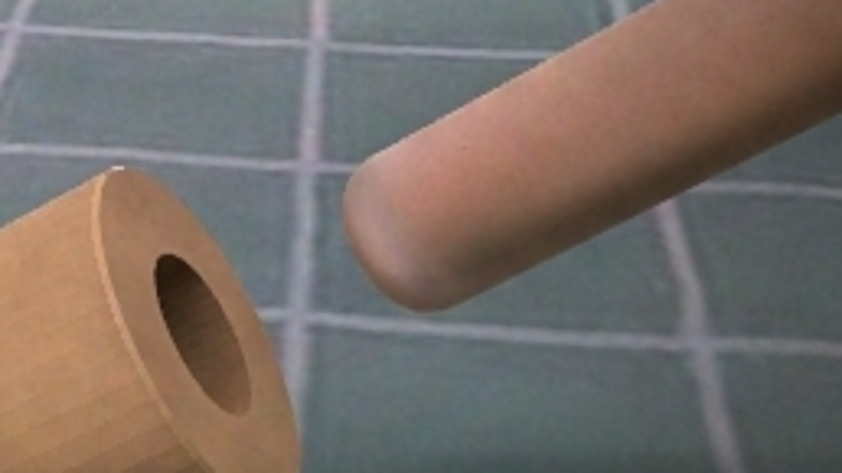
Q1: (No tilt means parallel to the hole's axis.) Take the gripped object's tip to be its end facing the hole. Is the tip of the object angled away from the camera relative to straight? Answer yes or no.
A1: yes

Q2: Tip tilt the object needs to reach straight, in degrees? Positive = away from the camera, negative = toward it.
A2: -5°

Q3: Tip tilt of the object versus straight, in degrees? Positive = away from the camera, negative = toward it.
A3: +5°

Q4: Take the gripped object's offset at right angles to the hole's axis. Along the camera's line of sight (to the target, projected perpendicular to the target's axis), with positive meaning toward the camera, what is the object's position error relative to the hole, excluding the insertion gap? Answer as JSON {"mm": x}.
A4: {"mm": -8.5}

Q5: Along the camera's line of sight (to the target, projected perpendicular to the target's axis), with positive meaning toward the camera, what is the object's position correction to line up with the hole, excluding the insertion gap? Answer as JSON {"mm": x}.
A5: {"mm": 8.5}

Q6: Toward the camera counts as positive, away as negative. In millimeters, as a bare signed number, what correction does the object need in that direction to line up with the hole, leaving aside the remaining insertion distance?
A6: 8.5
